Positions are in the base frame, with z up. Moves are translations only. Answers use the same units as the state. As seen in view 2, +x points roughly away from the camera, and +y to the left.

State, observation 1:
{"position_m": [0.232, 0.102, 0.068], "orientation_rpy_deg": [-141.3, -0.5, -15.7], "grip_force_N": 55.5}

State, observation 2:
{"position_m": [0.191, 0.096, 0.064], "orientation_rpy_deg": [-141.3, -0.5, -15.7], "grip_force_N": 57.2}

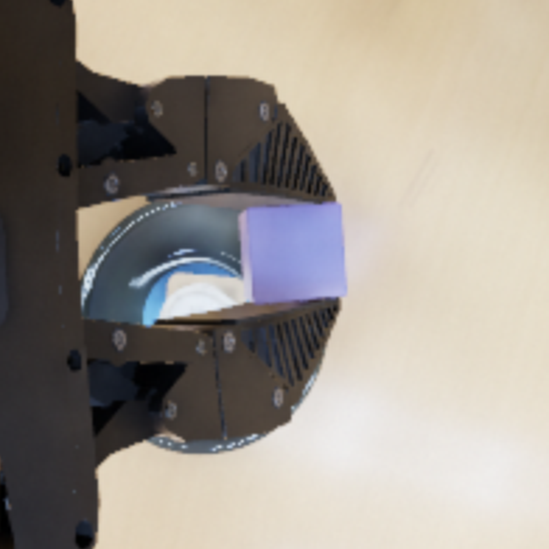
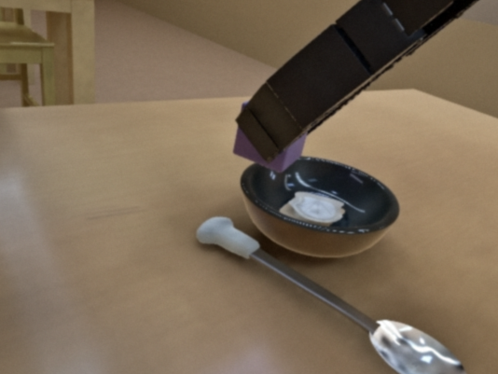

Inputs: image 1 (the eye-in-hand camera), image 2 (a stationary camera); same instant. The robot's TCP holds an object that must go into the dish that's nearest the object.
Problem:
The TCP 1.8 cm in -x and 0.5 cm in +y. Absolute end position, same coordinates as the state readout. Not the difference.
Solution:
[0.173, 0.101, 0.064]
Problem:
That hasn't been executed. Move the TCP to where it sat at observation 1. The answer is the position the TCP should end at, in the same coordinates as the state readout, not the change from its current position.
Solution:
[0.232, 0.102, 0.068]
